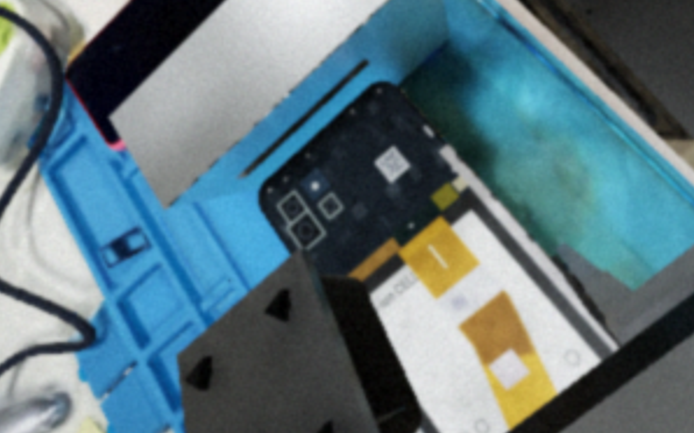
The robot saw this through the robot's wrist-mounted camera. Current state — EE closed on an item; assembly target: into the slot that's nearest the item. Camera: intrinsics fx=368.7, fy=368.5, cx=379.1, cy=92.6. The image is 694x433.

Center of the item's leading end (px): [318, 134]
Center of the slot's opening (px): [302, 120]
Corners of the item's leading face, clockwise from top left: [255, 188], [376, 78], [380, 81], [265, 186]
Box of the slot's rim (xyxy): [234, 58, 370, 179]
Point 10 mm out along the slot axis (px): [316, 138]
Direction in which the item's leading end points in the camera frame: [-0.63, -0.73, 0.25]
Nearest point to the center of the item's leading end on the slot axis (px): [317, 139]
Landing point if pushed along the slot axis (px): [303, 115]
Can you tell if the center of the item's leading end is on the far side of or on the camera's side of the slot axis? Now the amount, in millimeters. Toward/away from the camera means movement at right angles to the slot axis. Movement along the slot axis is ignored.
Can't tell exactly from this view: somewhere between 12.0 mm to the camera's side and 1.0 mm to the far side. I'd look again from closer, or from another side.
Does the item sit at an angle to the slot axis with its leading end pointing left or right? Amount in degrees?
0°
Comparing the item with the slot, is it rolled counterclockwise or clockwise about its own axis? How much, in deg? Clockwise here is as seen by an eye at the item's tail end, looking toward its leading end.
0°
